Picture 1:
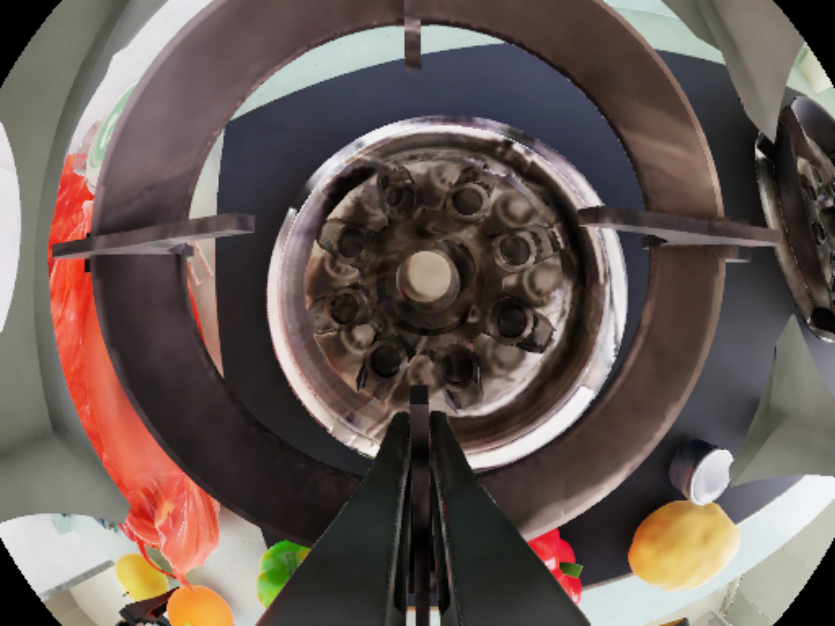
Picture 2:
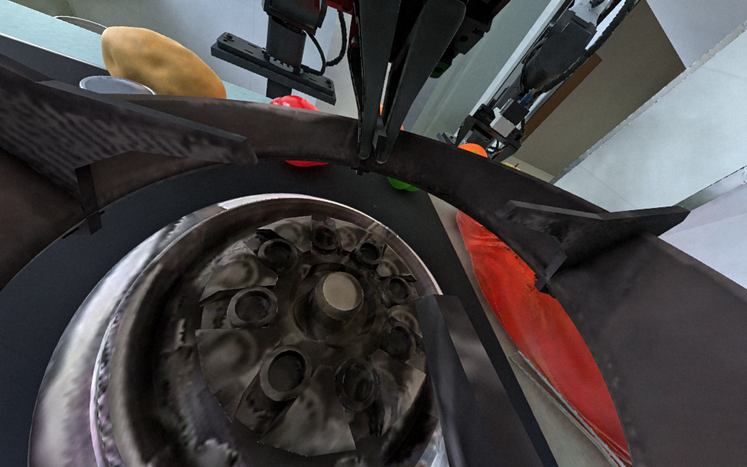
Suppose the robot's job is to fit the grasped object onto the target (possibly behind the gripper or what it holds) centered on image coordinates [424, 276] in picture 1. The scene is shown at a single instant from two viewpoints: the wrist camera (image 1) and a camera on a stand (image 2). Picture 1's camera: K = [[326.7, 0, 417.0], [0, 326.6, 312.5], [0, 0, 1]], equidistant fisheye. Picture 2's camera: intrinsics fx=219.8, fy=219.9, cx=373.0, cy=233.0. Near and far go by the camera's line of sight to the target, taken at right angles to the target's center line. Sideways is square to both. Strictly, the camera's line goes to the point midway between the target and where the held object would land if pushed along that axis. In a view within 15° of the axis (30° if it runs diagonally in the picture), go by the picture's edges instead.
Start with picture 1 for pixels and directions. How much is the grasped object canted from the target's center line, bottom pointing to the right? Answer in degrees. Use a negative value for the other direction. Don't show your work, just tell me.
-9
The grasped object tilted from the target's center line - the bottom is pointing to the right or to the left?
Left
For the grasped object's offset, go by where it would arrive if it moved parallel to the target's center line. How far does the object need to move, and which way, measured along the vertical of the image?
9 mm toward the bottom
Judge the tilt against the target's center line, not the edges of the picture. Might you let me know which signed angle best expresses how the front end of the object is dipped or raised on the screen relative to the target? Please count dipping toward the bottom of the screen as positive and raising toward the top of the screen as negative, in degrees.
-9°
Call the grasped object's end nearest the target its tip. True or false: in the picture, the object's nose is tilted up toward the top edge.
True
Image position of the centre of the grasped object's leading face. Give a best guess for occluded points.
[416, 235]
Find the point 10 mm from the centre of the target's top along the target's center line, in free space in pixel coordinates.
[422, 272]
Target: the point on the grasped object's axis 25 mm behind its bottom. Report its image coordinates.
[416, 224]
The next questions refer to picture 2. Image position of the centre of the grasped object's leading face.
[364, 269]
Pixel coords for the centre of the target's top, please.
[343, 289]
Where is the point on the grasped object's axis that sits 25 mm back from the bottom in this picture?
[379, 228]
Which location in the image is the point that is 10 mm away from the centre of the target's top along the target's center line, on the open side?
[349, 282]
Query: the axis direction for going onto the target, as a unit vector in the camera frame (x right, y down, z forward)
[-0.42, 0.62, 0.66]
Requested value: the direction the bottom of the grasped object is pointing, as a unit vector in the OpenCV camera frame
[-0.27, 0.76, 0.59]
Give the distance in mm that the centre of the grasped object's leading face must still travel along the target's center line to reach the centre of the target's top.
39 mm
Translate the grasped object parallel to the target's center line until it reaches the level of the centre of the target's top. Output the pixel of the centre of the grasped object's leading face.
[338, 303]
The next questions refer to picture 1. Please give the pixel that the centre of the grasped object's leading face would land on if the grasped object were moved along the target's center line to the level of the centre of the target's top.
[429, 258]
